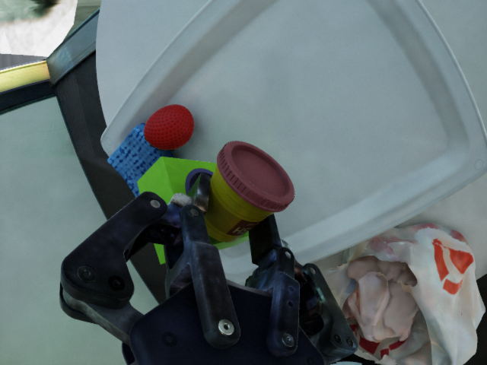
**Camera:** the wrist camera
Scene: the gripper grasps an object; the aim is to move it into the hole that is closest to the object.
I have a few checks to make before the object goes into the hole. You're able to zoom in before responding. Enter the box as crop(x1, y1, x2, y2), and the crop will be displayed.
crop(150, 150, 320, 320)
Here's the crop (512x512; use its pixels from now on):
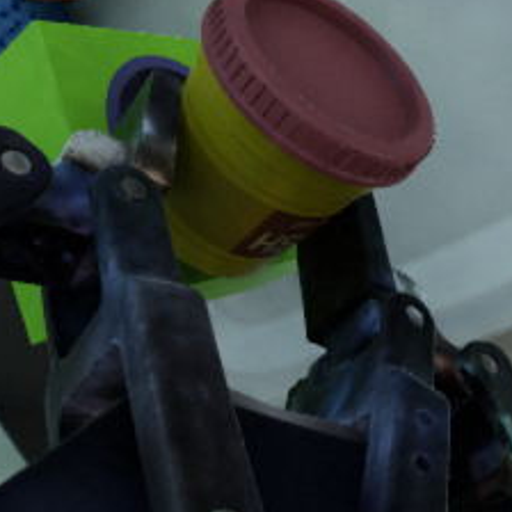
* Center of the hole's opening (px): (186, 140)
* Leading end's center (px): (207, 211)
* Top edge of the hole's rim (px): (142, 69)
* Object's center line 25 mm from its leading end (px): (265, 143)
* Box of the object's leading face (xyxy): [135, 150, 273, 279]
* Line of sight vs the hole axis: 51.7°
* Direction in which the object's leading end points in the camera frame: [-0.55, 0.67, 0.51]
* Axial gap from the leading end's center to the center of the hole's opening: 6.2 mm
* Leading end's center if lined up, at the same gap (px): (202, 129)
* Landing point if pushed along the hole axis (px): (189, 222)
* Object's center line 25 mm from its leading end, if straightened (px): (286, 166)

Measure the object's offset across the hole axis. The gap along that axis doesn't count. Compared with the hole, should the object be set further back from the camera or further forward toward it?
Further back

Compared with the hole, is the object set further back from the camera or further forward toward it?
Further forward

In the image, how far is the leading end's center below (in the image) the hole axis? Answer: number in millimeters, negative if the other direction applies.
17.2

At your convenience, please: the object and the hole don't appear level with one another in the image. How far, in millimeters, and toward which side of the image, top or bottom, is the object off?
Toward the bottom, 17.2 mm

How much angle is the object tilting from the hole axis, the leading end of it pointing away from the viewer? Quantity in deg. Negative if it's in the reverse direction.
1.5
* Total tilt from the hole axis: 15.2°
